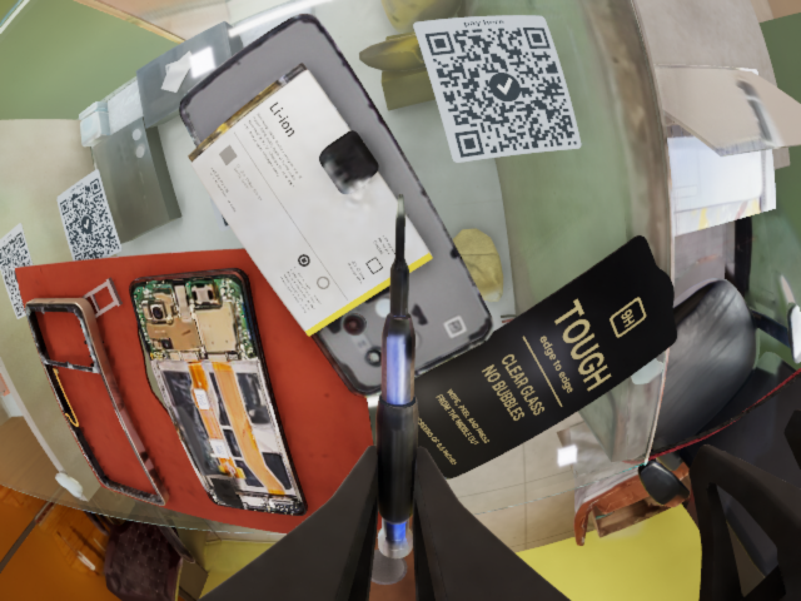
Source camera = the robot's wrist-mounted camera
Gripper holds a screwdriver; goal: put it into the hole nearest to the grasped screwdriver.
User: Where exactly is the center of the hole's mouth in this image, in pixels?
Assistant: (384, 566)

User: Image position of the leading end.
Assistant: (395, 546)

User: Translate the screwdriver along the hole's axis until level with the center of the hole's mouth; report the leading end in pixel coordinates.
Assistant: (391, 577)

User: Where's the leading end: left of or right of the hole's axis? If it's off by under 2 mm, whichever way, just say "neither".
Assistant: right

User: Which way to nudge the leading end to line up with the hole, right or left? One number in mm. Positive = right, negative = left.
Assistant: -3.4

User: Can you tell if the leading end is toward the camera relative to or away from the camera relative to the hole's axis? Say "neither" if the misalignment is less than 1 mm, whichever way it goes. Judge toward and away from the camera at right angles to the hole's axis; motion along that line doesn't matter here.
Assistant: toward

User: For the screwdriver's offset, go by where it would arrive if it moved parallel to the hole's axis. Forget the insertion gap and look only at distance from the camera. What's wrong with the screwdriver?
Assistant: Too close to the camera.

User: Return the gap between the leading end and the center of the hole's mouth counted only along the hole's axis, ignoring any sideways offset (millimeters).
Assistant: 27.3 mm

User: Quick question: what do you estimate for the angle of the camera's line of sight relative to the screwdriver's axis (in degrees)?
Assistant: 33°

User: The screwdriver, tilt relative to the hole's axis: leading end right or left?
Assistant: right

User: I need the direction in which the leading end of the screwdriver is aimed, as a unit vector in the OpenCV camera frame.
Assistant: [-0.01, 0.95, 0.32]

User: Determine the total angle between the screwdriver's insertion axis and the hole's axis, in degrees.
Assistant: 3°
